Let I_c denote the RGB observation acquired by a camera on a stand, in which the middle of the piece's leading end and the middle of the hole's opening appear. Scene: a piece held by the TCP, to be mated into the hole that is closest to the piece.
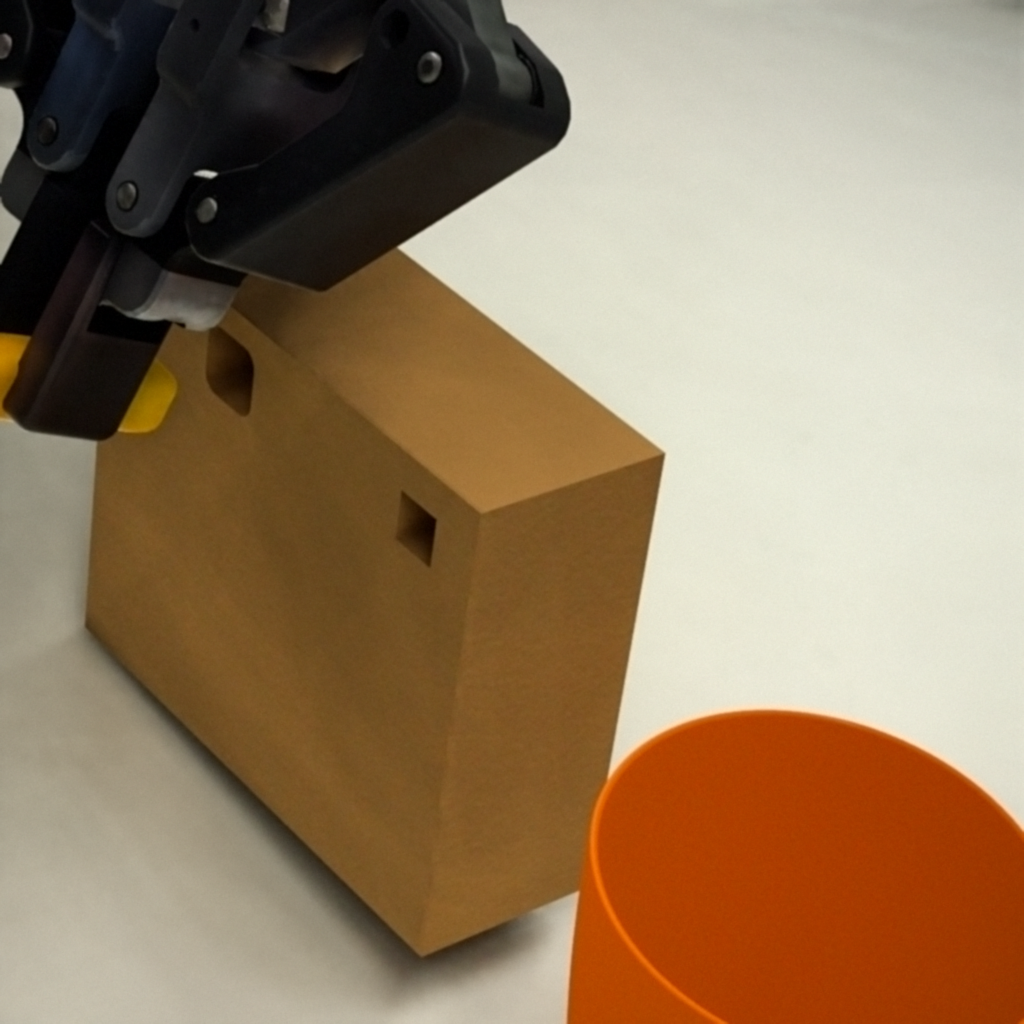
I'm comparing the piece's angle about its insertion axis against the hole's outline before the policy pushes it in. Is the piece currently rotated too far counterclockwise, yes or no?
No.
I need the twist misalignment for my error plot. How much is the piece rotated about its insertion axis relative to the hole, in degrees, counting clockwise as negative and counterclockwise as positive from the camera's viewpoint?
-6.0°
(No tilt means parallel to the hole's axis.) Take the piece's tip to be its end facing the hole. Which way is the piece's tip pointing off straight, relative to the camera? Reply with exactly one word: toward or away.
away
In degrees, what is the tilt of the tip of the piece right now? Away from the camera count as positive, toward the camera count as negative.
+14.9°
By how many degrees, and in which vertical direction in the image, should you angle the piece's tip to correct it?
16.1° up
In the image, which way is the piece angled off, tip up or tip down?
Tip down
